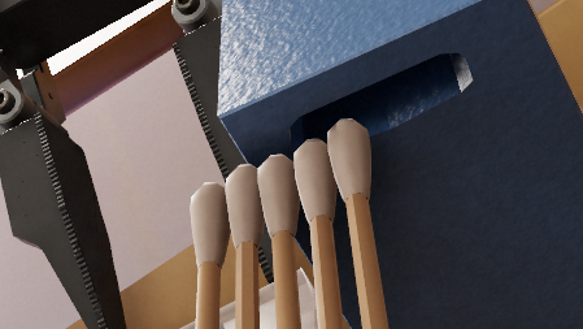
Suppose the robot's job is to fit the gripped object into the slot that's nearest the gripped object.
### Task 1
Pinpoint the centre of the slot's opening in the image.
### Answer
[381, 107]
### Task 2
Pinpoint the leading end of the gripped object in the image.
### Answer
[281, 157]
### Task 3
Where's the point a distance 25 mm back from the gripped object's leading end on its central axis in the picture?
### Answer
[290, 312]
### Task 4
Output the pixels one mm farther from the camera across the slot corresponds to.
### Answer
7.8
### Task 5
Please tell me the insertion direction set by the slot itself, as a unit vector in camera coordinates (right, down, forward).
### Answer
[0.02, -0.41, 0.91]
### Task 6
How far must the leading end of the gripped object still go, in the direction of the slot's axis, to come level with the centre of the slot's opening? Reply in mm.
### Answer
3.1 mm
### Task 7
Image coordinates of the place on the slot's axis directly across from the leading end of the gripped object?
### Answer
[384, 122]
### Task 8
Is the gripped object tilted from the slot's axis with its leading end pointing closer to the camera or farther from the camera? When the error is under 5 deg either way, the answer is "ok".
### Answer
ok
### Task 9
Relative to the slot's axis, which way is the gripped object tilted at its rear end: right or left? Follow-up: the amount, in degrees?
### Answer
0 deg
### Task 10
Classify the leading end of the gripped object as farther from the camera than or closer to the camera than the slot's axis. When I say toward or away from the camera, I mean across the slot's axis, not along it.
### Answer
farther
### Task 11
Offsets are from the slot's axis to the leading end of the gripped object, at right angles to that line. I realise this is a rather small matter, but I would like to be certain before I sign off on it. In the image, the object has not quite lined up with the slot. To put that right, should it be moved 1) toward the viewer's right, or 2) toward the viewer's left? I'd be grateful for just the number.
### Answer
1
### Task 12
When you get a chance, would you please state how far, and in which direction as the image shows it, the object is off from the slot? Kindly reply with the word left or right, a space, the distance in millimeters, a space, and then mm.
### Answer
left 11.5 mm
